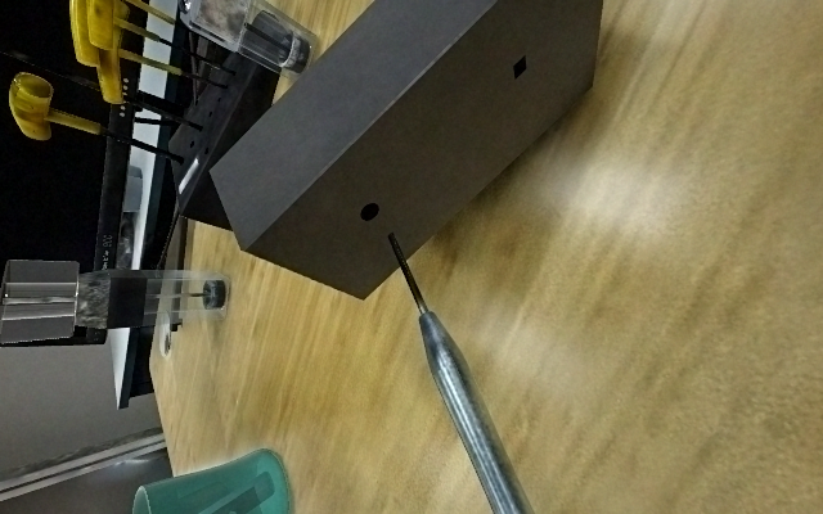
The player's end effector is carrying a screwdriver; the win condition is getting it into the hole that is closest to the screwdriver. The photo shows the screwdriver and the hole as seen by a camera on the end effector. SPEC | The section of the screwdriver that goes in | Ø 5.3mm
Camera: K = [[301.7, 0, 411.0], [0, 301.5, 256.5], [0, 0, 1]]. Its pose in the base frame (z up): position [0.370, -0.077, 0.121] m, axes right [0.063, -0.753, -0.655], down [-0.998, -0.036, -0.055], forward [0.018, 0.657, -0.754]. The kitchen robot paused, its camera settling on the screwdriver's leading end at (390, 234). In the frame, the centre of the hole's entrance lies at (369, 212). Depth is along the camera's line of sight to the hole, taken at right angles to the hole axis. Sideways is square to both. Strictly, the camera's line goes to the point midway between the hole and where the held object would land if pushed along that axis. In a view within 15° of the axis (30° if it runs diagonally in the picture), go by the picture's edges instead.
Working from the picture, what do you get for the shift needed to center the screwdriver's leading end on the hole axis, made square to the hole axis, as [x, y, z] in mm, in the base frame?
[-0.3, 0.3, -0.2]

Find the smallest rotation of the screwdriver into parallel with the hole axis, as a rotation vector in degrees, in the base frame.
[6, -5, 10]

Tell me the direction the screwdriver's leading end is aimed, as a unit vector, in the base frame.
[0.74, 0.66, -0.14]

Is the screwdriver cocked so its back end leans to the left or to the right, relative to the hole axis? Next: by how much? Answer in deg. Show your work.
Leading end at (390, 234)
50 mm back along its center line: (481, 439)
If it were straight, that would be at (535, 405)
The difference has a component of 62.9 px to the left
At about 5.69 px/mm, that's 62.9 / 5.69 = 11.1 mm
Its back end leans asin(11.1 / 50) = 13° that way, so its leading end points to the right
Answer: Left, 13 deg

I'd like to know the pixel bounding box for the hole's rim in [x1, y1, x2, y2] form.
[360, 203, 378, 220]

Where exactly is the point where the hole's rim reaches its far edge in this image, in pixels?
(374, 217)

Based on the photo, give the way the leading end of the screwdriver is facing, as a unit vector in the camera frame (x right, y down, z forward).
[-0.36, -0.76, 0.55]

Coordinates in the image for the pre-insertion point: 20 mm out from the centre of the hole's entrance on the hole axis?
(408, 257)

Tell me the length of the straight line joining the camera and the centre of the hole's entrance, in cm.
8.8 cm

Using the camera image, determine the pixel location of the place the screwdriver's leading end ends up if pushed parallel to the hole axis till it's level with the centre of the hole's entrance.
(369, 210)

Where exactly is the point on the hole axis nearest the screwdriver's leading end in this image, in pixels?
(390, 235)
